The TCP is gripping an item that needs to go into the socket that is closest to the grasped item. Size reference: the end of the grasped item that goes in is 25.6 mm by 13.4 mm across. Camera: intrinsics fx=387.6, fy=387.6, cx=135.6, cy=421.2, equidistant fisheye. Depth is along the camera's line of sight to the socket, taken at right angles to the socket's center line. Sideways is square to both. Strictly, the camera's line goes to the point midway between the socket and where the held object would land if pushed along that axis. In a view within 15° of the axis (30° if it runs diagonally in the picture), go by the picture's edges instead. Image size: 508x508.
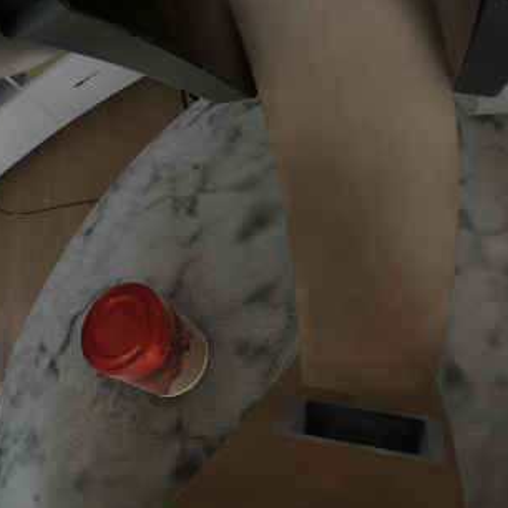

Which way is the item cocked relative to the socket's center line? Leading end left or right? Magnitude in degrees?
0.1° right

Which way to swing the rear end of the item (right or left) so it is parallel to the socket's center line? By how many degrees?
0.1° right

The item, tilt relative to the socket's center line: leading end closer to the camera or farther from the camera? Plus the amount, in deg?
21.3° farther

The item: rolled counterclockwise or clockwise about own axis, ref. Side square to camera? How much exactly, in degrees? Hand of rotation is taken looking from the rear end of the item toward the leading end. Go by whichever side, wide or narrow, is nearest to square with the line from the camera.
3.3° clockwise

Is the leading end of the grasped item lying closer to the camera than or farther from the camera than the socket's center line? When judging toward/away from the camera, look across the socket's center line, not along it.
Farther
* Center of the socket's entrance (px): (362,425)
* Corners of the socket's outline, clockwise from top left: (306,400), (425,420), (429,457), (288,431)
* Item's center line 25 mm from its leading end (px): (373,256)
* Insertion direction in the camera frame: [0.12, 0.89, 0.43]
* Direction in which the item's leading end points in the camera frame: [0.32, 0.68, 0.66]

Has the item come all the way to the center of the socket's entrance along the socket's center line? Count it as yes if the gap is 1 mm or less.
No
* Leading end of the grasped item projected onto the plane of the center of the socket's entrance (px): (363,420)
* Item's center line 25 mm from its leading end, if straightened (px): (374,245)
